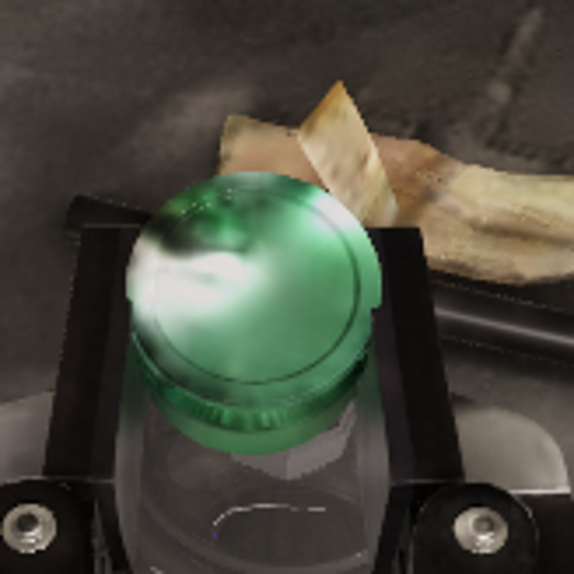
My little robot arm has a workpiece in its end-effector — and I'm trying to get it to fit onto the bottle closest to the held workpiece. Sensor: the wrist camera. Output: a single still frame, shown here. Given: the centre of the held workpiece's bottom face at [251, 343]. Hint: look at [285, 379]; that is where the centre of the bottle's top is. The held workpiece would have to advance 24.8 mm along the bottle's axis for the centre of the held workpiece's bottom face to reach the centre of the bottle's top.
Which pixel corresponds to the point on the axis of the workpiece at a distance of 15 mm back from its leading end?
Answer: [251, 298]

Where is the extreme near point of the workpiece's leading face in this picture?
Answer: [253, 456]

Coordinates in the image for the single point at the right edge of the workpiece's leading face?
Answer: [367, 340]

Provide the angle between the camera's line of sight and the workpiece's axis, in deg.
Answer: 20.4 degrees

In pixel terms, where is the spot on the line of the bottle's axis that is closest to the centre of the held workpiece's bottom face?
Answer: [286, 321]

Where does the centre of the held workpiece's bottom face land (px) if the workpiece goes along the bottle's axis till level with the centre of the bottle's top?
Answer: [255, 397]

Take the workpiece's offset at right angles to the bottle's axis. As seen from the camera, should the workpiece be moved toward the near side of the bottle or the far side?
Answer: far

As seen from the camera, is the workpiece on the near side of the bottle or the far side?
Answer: near
